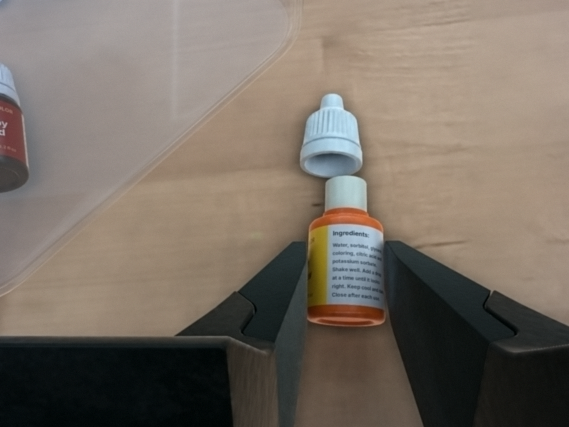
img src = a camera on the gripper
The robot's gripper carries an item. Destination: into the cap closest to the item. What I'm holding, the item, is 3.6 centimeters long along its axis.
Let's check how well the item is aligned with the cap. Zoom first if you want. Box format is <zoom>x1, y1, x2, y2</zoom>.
<zoom>170, 120, 430, 380</zoom>
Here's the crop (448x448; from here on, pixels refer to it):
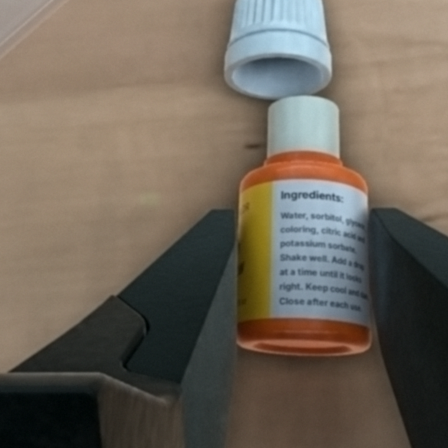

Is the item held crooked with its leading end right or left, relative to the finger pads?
right

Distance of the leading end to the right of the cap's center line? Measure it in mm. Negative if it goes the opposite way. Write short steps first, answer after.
Leading end at (303, 110), cap at (277, 78)
Gap along the axis ≈ 6.5 mm
Pushed straight in, it lands at (303, 73)
Its miss has a component of 25.9 px right
Scale that way ≈ 6.32 px/mm
Offset = 25.9 / 6.32 = 4.1 mm
Answer: +4.1

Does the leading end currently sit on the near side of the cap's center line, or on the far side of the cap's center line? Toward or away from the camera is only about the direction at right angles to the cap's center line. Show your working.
Leading end at (303, 110), cap at (277, 78)
Gap along the axis ≈ 6.5 mm
Pushed straight in, it lands at (303, 73)
Its miss has a component of 4.9 px to the near side
Scale that way ≈ 2.78 px/mm
Offset = 4.9 / 2.78 = 1.8 mm
Answer: near side
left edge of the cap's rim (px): (232, 78)
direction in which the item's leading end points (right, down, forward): [0.05, -0.94, 0.35]
